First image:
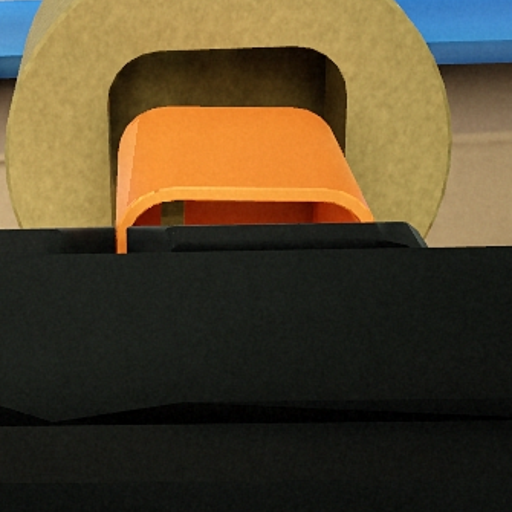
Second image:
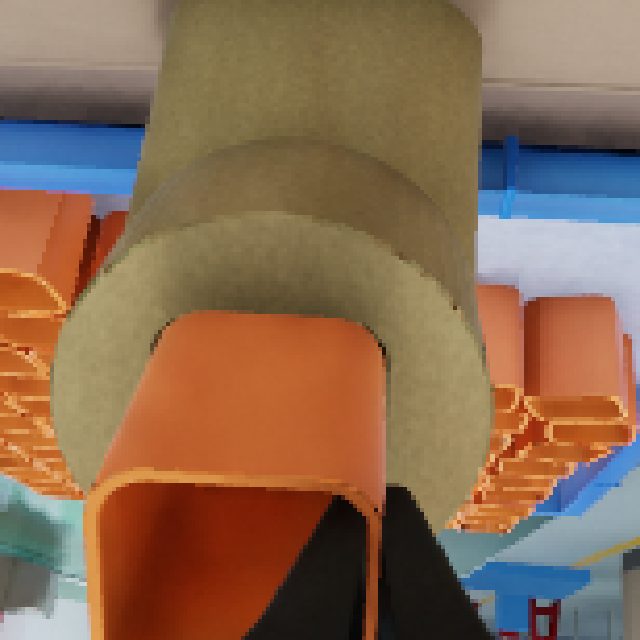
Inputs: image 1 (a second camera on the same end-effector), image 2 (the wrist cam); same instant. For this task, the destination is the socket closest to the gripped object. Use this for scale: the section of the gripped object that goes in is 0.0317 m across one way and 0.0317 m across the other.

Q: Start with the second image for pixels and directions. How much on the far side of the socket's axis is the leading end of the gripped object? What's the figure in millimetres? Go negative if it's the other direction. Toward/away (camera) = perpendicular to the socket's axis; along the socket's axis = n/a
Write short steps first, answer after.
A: The second image: leading end at (271, 405), socket at (270, 418)
The first image: leading end at (224, 204), socket at (226, 162)
Let g be the gap along the axis, d the offset away from the second image's camera, and s the offset to the right in the second image
s ≈ -0.3 mm
In the second image it looks -1.9 mm out along the axis: 0.58 g + 0.82 d = -1.9
In the first image it looks 6.1 mm out along the axis: 0.36 g - 0.86 d - 0.36 s = 6.1
Solving: g = 4.1 mm, d = -5.2 mm
So: -5.2

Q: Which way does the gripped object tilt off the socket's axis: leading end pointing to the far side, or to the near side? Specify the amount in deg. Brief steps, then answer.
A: Leading end at (271, 405)
30 mm back along its center line: (240, 559)
If it were straight, that would be at (238, 556)
The difference has a component of 3.1 px to the far side
At about 6.98 px/mm, that's 3.1 / 6.98 = 0.4 mm
Its rear end leans asin(0.4 / 30) = 1° that way, so its leading end points to the near side
So: Near side, 1°

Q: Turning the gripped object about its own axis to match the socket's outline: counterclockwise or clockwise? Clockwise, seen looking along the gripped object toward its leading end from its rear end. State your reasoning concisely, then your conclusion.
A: Across its leading end, its midline runs from (162, 398) to (379, 411)
Matched to the socket, that would run from (162, 402) to (379, 408)
So it's rolled about 2° clockwise
So: Counterclockwise

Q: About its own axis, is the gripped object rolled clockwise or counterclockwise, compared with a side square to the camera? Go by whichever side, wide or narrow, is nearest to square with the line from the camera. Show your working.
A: Across its leading end, its midline runs from (162, 398) to (379, 411)
Square to the camera, that would run from (163, 385) to (377, 424)
So it's rolled about 8° counterclockwise
So: Counterclockwise

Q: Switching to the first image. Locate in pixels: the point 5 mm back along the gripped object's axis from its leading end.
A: (226, 217)

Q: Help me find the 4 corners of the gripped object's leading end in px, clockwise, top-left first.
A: (120, 103), (337, 104), (322, 300), (118, 297)

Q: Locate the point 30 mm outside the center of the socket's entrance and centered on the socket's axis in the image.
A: (244, 244)

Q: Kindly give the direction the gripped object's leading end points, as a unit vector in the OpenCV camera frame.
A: [0.05, -0.38, 0.93]

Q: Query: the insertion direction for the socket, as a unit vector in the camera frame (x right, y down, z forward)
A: [0.04, -0.39, 0.92]

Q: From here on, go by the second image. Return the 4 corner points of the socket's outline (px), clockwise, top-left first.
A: (146, 311), (391, 318), (384, 517), (160, 510)

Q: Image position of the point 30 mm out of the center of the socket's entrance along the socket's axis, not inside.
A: (239, 565)

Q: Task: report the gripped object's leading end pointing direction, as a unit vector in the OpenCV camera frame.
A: [0.02, -0.36, 0.93]

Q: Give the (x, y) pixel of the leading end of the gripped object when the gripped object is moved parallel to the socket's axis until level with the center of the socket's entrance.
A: (274, 389)

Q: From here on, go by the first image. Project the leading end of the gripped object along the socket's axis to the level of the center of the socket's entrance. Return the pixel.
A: (221, 194)

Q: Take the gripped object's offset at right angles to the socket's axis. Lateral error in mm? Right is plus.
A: -1.6 mm
